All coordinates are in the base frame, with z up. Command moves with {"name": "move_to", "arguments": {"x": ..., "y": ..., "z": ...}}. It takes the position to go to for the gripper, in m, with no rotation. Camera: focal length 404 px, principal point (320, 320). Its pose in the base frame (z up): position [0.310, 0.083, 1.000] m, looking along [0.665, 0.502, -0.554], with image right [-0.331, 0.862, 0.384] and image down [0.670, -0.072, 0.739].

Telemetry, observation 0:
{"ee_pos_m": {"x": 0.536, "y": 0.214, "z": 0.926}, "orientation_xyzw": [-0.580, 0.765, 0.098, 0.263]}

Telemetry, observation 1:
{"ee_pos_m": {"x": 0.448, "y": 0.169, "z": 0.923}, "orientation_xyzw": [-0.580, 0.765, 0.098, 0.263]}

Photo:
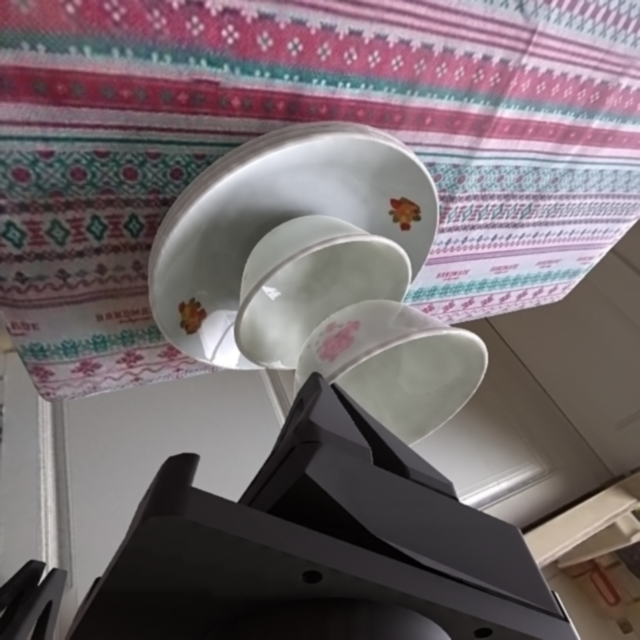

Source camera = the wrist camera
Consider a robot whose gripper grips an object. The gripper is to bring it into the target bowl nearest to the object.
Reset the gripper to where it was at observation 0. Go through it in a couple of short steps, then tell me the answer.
Now at {"x": 0.448, "y": 0.169, "z": 0.923}
Move by {"x": 0.088, "y": 0.045, "z": 0.003}
x: 0.448 + 0.088 = 0.536
y: 0.169 + 0.045 = 0.214
z: 0.923 + 0.003 = 0.926
Answer: {"name": "move_to", "arguments": {"x": 0.536, "y": 0.214, "z": 0.926}}
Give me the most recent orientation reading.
[-0.580, 0.765, 0.098, 0.263]
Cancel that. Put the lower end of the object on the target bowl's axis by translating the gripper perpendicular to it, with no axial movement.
{"name": "move_to", "arguments": {"x": 0.439, "y": 0.156, "z": 0.923}}
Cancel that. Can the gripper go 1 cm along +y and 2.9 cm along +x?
{"name": "move_to", "arguments": {"x": 0.477, "y": 0.179, "z": 0.923}}
